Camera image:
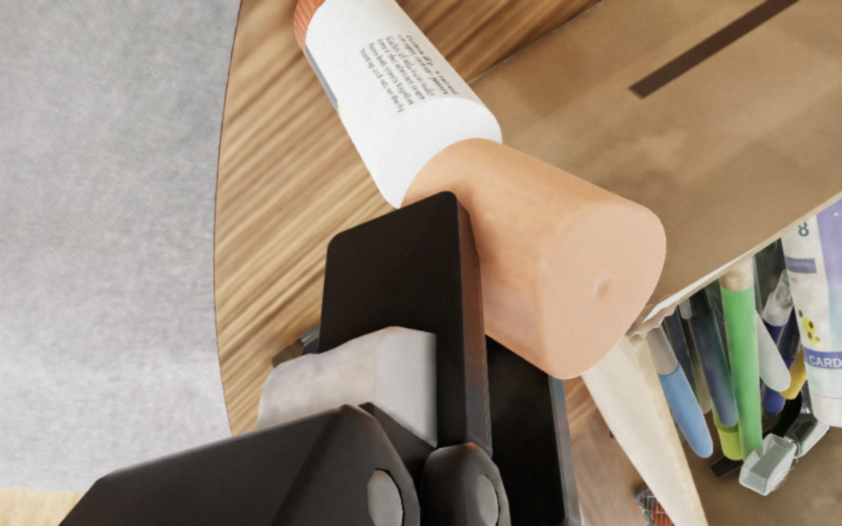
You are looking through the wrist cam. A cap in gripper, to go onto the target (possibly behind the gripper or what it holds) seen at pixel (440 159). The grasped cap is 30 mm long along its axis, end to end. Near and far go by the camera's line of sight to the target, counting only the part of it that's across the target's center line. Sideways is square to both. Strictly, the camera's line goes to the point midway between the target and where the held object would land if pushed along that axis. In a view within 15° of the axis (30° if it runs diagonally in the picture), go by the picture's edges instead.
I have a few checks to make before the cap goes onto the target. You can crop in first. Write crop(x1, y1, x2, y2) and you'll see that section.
crop(210, 0, 710, 500)
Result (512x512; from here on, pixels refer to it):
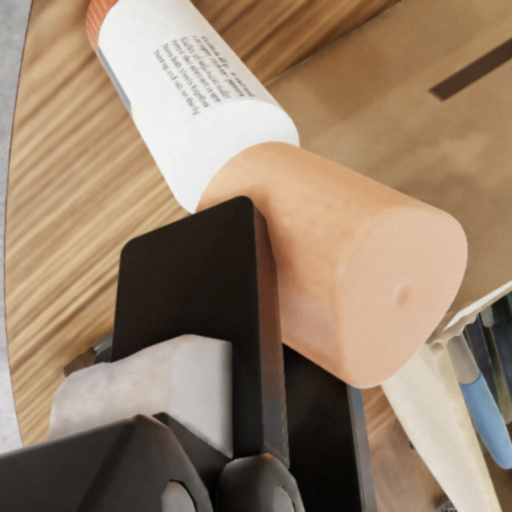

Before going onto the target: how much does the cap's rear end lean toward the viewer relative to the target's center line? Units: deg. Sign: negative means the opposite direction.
2

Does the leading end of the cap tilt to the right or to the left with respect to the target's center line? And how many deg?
left, 21 deg

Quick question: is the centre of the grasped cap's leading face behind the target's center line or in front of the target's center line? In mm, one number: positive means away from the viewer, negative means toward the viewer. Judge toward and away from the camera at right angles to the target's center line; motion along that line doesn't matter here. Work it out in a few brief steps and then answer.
Leading end at (258, 225), target at (236, 163)
Gap along the axis ≈ 26.9 mm
Pushed straight on, it lands at (204, 143)
Its miss has a component of 35.3 px toward the viewer
Scale that way ≈ 4.25 px/mm
Offset = 35.3 / 4.25 = 8.3 mm
Final answer: -8.3
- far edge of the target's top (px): (265, 207)
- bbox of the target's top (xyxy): [169, 101, 300, 220]
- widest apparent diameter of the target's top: 140 px
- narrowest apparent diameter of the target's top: 110 px
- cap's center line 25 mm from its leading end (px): (375, 281)
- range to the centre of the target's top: 14.9 cm
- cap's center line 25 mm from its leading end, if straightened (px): (327, 329)
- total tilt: 21 deg
